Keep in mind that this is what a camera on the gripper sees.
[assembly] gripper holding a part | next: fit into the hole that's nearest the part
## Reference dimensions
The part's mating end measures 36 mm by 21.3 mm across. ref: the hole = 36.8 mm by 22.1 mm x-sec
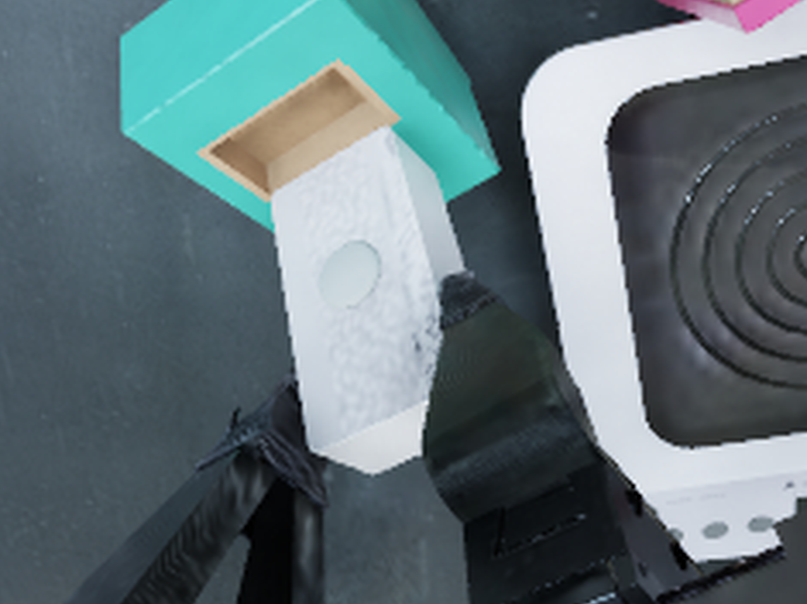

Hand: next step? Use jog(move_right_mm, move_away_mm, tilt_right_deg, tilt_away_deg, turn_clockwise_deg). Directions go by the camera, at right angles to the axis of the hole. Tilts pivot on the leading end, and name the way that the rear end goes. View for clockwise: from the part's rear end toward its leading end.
jog(-10.2, -17.2, 0, -1, -1)

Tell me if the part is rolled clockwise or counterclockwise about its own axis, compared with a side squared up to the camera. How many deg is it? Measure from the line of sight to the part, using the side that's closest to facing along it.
26.4 degrees counterclockwise

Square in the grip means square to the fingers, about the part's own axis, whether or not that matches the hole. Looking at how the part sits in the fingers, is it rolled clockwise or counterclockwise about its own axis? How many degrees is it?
0.0 degrees

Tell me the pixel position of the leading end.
(352, 180)

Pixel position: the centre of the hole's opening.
(300, 136)

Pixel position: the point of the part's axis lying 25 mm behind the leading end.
(370, 259)

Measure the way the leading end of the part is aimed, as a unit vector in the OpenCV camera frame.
[-0.22, -0.81, 0.55]

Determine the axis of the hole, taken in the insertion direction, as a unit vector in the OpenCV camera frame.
[-0.23, -0.80, 0.56]

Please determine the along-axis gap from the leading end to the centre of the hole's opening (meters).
0.0015

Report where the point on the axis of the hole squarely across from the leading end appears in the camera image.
(301, 140)

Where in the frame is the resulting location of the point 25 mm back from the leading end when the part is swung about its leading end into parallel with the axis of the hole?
(370, 258)
